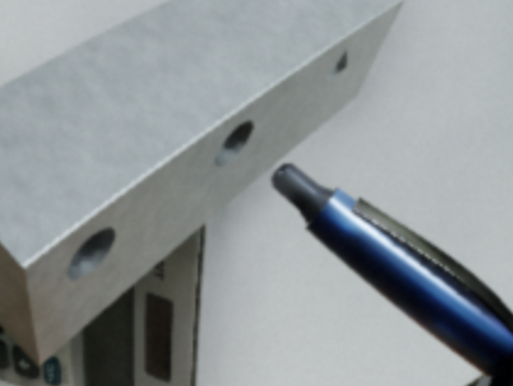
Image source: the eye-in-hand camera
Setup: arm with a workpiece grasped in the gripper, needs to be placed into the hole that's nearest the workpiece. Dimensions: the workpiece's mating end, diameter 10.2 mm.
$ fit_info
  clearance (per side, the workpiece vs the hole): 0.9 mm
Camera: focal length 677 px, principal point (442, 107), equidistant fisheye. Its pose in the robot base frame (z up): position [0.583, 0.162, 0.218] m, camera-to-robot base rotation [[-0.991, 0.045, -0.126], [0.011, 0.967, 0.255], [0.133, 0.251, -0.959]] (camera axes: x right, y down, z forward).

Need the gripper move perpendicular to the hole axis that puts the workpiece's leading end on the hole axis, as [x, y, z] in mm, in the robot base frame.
[0.2, 6.2, -9.2]

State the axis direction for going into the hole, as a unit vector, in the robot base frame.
[0.75, -0.55, -0.36]

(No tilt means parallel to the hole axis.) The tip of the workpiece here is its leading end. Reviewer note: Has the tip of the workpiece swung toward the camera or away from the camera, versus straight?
The tip has swung 13.2° toward the camera.

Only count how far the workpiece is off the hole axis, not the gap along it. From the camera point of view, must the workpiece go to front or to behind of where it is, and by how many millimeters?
To behind, 11 mm

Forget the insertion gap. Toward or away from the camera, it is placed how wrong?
Too much toward the camera

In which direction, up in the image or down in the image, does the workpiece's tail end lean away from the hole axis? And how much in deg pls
down, 1.0°

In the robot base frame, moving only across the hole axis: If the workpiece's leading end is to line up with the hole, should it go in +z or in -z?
-z
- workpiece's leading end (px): (276, 169)
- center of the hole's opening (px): (234, 143)
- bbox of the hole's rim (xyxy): [214, 120, 253, 166]
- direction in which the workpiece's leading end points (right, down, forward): [-0.76, -0.64, -0.11]
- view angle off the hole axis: 71.8°

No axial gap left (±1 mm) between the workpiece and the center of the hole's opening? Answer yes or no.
no
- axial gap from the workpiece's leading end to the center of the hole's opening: 13 mm
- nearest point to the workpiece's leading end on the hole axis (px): (282, 183)
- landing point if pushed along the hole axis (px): (224, 127)
